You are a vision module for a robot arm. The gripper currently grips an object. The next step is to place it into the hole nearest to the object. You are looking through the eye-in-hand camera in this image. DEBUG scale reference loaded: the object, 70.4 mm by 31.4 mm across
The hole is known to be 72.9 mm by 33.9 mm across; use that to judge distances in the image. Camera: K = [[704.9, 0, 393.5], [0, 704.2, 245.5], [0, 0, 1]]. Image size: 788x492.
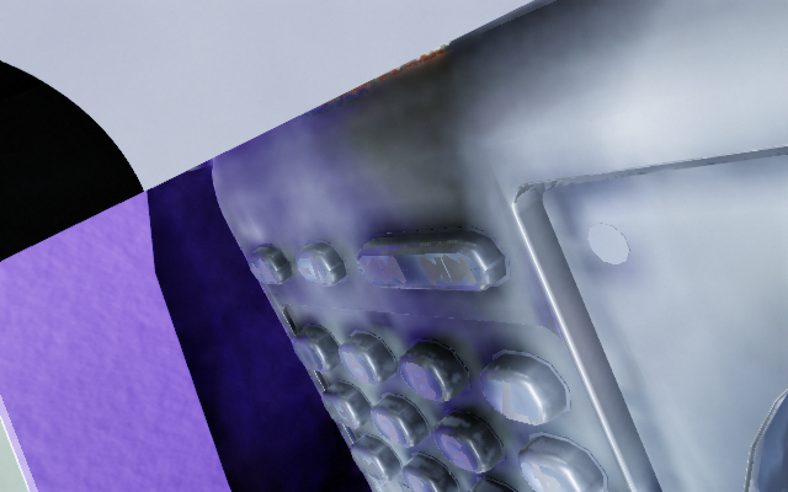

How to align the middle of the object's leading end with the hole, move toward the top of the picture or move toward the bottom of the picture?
Down

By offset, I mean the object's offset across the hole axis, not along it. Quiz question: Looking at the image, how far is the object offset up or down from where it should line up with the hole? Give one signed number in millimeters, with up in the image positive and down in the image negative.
+7.4 mm

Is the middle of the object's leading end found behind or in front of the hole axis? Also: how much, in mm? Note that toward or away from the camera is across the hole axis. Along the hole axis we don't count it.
4.0 mm behind

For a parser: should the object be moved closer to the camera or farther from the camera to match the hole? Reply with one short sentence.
It should be moved closer to the camera.

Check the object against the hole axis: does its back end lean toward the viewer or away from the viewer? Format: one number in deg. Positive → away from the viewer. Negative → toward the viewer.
+1

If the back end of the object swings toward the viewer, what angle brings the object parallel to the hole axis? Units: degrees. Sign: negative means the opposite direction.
+1

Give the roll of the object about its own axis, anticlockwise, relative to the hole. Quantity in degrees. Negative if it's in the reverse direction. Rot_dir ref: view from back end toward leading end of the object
+11

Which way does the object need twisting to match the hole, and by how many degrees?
Clockwise, 11°
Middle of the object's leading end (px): (387, 336)
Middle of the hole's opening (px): (306, 372)
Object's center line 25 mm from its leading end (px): (506, 352)
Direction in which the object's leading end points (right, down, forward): [-0.55, 0.03, 0.83]
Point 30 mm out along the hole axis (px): (414, 399)
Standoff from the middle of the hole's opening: 14.9 mm
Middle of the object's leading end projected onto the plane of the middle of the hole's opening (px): (338, 330)
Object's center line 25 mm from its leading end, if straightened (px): (503, 351)
